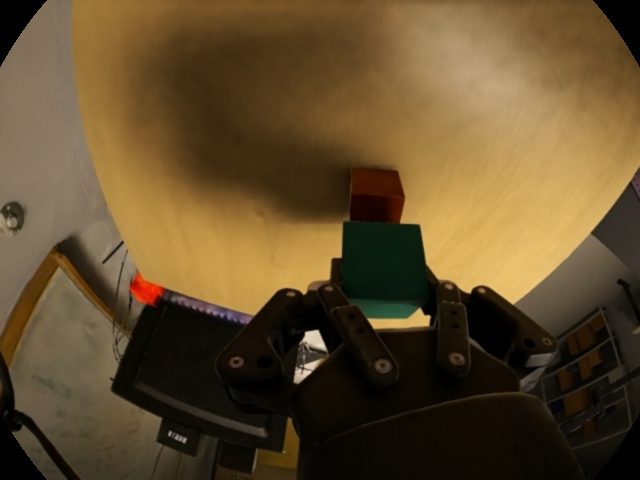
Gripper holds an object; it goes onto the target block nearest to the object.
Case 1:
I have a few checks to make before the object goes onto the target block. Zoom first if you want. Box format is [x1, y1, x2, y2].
[290, 160, 490, 360]
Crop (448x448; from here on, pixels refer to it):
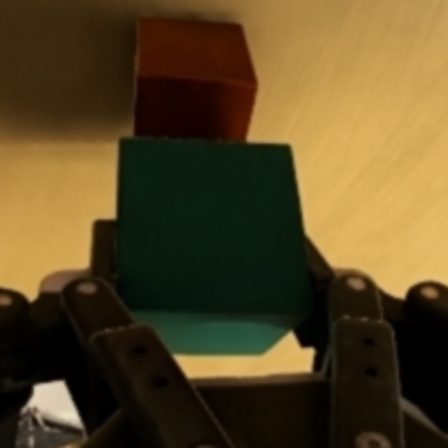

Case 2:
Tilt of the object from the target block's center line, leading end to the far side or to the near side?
near side

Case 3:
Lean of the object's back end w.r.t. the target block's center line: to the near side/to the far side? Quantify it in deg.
far side, 14°

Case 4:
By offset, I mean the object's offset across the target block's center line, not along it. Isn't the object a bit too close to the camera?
No

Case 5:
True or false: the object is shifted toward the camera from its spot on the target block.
False

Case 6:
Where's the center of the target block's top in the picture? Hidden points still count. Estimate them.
(192, 126)

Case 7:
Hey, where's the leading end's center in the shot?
(196, 182)

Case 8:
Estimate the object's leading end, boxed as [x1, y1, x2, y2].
[115, 134, 293, 218]

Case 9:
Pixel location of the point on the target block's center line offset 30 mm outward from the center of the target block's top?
(196, 192)

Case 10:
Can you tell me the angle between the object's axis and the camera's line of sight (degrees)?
60°

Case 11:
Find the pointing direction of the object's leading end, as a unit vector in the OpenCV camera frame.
[0.08, -0.86, 0.50]

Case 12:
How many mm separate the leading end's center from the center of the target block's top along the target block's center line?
18.8 mm

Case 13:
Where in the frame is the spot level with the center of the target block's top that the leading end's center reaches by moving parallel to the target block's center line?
(193, 142)

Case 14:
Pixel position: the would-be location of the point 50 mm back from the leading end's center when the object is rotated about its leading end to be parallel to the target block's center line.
(201, 319)
